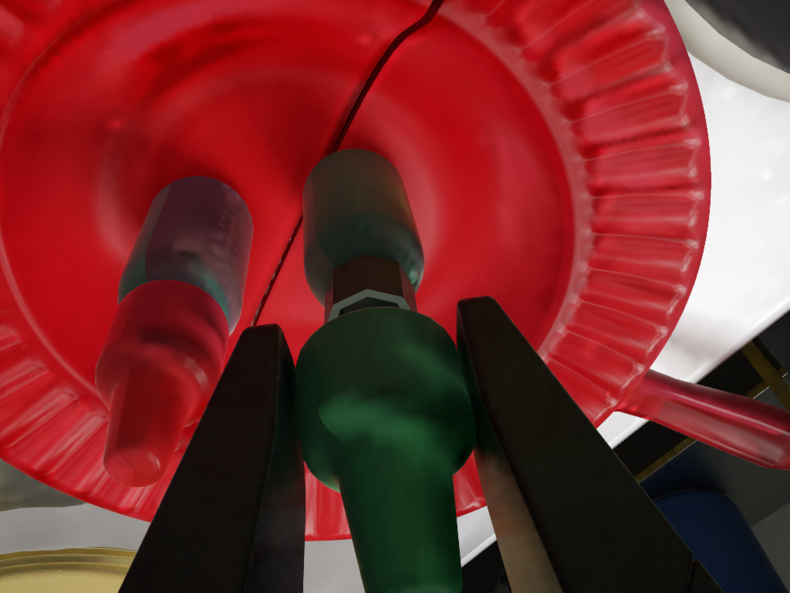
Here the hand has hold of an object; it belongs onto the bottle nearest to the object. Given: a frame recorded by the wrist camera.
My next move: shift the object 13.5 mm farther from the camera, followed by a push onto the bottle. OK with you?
Not yet. Swing the object's tail end 6° closer to the camera, pivoting on its leading end. Then make that move, and slide it straight on.
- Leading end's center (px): [376, 362]
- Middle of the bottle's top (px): [371, 328]
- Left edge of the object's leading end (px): [294, 369]
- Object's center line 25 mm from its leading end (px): [395, 547]
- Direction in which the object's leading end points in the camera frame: [-0.09, -0.65, 0.75]
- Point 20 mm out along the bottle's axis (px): [376, 413]

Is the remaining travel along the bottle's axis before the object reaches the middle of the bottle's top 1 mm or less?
No
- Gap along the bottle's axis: 24.9 mm
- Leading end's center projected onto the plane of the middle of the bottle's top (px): [369, 259]
